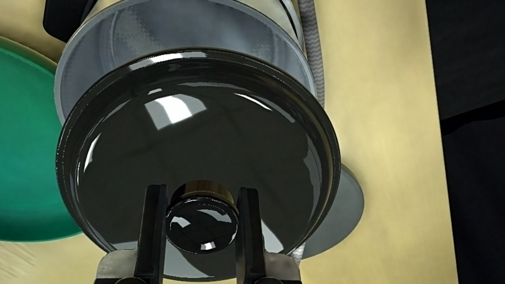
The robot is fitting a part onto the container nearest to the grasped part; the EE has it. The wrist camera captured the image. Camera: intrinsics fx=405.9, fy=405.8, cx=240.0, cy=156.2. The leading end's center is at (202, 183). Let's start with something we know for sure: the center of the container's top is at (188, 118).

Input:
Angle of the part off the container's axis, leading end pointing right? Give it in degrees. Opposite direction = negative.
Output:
0
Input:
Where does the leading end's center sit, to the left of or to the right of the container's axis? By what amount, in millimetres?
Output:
right, 8 mm
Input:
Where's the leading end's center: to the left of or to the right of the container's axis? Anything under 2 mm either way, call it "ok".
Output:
right
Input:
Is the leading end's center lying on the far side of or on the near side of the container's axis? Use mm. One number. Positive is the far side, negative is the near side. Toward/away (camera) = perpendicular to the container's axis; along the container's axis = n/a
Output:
8
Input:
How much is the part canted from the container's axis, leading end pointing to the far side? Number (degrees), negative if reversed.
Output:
12
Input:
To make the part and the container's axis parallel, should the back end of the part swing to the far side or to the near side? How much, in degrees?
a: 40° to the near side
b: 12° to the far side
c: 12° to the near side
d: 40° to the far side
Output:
b
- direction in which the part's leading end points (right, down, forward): [-0.07, -0.54, 0.84]
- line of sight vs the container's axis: 39°
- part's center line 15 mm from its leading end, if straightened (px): (201, 210)
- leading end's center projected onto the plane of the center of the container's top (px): (204, 132)
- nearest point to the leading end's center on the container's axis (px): (185, 169)
